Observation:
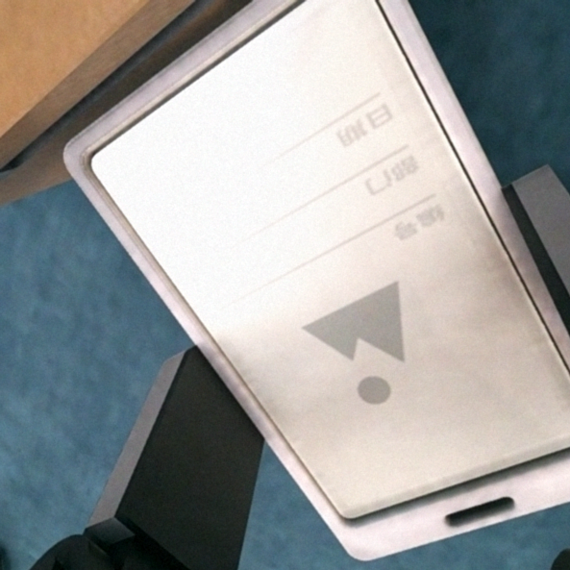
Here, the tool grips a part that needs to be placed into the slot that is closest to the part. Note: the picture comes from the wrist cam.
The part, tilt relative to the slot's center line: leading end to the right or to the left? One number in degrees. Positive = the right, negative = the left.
-1

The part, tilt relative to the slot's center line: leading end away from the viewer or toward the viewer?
Toward

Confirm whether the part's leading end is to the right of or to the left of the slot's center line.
Right

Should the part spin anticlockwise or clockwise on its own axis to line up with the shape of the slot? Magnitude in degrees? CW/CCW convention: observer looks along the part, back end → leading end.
Anticlockwise, 8 deg
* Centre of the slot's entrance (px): (115, 77)
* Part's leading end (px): (194, 48)
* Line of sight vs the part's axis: 81 deg
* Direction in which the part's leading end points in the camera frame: [-0.53, -0.81, -0.28]
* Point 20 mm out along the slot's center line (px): (194, 201)
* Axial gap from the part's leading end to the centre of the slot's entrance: 0.23 cm
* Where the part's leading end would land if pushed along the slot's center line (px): (184, 33)
